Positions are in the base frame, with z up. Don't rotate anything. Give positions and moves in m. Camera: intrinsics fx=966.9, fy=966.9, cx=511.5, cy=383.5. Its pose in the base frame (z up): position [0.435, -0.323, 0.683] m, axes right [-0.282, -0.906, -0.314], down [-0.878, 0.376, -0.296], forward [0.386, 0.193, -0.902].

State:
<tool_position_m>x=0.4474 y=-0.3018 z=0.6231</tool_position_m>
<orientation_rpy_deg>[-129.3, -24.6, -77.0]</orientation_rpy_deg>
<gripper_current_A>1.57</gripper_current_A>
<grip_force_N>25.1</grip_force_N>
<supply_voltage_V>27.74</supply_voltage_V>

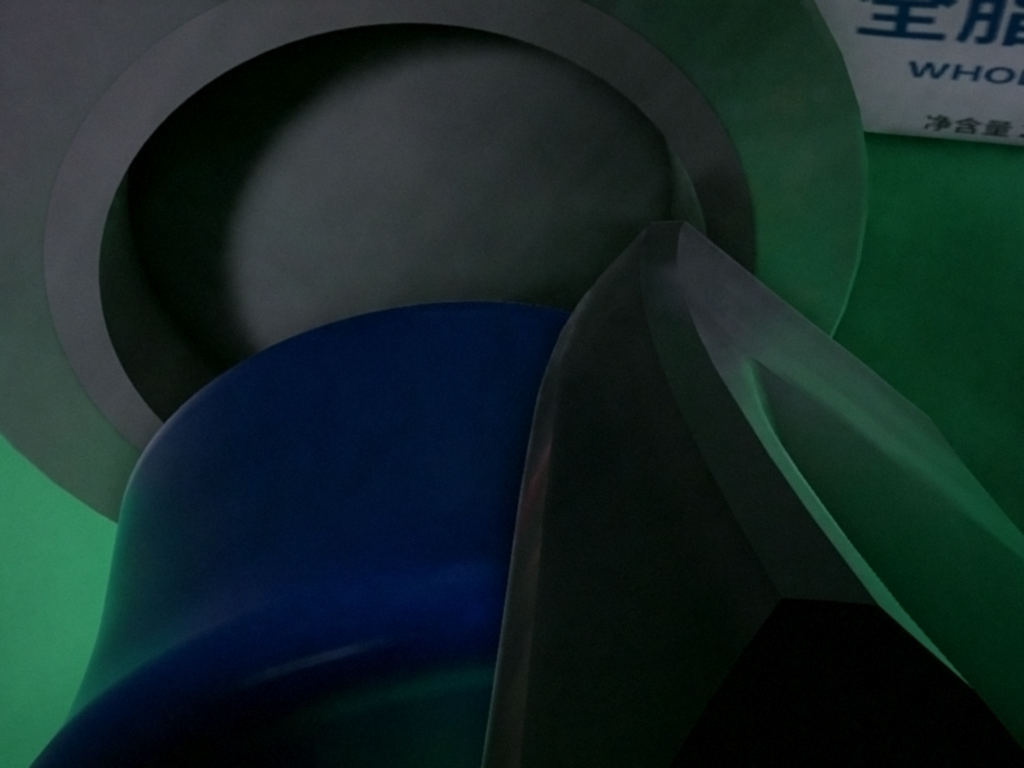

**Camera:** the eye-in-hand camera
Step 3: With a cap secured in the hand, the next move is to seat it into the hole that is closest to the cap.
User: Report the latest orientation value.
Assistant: [-129.3, -24.6, -77.0]

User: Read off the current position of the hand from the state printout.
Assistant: x=0.4474 y=-0.3018 z=0.6231

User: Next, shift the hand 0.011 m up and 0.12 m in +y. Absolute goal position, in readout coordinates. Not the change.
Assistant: x=0.4474 y=-0.1818 z=0.6341

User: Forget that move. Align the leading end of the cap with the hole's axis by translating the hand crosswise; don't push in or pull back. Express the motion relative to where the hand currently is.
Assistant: x=0.0034 y=-0.0028 z=0.0072
